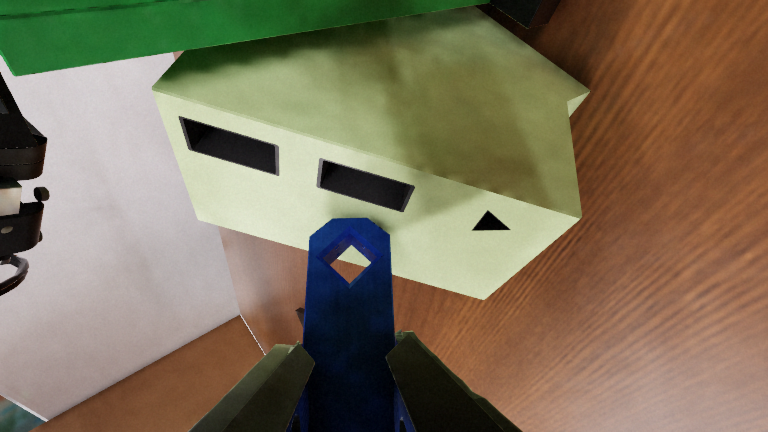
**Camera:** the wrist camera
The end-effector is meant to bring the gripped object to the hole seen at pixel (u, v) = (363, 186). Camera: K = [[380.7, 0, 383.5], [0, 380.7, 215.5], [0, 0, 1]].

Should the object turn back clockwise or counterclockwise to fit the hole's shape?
clockwise

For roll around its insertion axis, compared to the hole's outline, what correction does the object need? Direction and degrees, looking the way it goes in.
Clockwise 10°

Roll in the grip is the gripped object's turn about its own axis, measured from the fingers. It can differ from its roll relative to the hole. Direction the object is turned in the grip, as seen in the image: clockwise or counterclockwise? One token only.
counterclockwise

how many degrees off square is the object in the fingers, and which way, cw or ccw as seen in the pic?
2° ccw

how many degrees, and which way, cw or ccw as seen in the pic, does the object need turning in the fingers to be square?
2° cw

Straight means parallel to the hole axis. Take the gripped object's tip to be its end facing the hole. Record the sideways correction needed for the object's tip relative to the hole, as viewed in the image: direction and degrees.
Right, 14°

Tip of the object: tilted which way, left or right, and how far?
14° to the left

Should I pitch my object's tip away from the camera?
Yes.

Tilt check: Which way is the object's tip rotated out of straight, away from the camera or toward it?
The tip is rotated 4° toward the camera.

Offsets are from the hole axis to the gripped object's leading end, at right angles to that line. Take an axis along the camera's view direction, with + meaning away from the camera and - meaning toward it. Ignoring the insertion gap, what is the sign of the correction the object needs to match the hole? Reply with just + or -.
-

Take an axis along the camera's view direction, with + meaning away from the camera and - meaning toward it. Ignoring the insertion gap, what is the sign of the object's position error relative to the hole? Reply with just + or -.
+
